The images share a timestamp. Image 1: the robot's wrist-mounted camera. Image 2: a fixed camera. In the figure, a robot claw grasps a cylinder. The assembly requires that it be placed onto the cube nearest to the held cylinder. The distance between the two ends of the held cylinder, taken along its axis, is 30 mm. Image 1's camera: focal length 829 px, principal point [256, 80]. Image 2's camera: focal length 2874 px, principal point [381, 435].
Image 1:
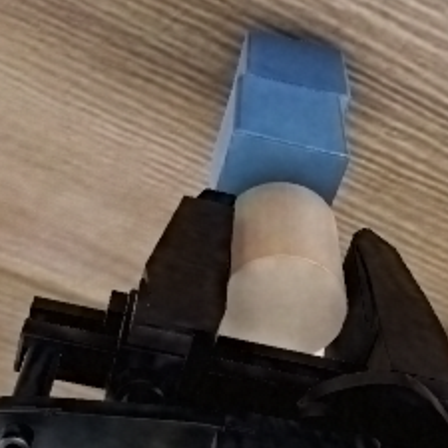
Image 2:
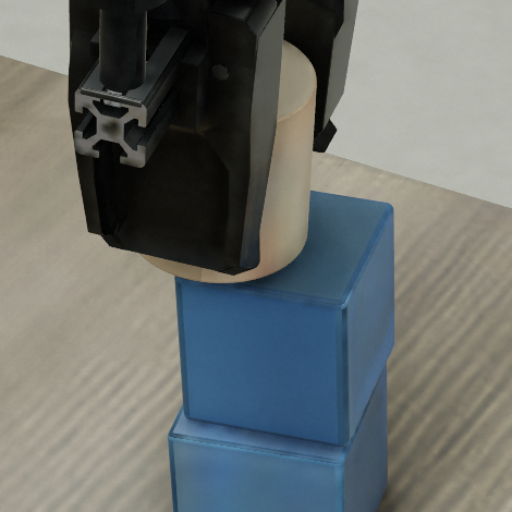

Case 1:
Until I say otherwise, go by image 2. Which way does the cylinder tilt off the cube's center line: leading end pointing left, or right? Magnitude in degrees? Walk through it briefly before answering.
Leading end at [217, 230]
10 mm back along its center line: [219, 179]
If it were straight, that would be at [214, 179]
The difference has a component of 4.7 px right
At about 6.34 px/mm, that's 4.7 / 6.34 = 0.7 mm
Its back end leans asin(0.7 / 10) = 4° that way, so its leading end points left
Final answer: Left, 4 degrees
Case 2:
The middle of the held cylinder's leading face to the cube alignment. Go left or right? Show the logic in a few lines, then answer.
Leading end at [217, 230], cube at [286, 237]
Gap along the axis ≈ 1.8 mm
Pushed straight on, it lands at [218, 239]
Its miss has a component of 67.8 px left
Scale that way ≈ 6.23 px/mm
Offset = 67.8 / 6.23 = 10.9 mm
Final answer: Right
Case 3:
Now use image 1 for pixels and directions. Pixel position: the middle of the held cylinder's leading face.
[278, 230]
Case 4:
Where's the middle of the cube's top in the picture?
[276, 190]
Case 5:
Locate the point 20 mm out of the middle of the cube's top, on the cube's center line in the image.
[278, 244]
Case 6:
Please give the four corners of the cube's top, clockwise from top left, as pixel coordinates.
[233, 128], [352, 157], [316, 247], [204, 222]
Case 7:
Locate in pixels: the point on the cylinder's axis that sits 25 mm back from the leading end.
[281, 296]
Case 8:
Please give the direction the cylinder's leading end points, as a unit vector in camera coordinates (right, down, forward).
[0.00, -0.42, 0.91]
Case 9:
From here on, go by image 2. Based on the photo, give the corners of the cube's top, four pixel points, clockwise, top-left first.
[230, 173], [397, 201], [344, 306], [170, 276]
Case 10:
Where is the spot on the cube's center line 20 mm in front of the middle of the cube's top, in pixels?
[282, 133]
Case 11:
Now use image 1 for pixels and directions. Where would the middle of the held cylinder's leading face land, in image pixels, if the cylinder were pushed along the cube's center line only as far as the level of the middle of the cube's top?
[278, 226]
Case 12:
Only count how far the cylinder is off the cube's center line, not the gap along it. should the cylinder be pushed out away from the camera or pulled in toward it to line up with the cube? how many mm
pulled in toward the camera, 10.9 mm
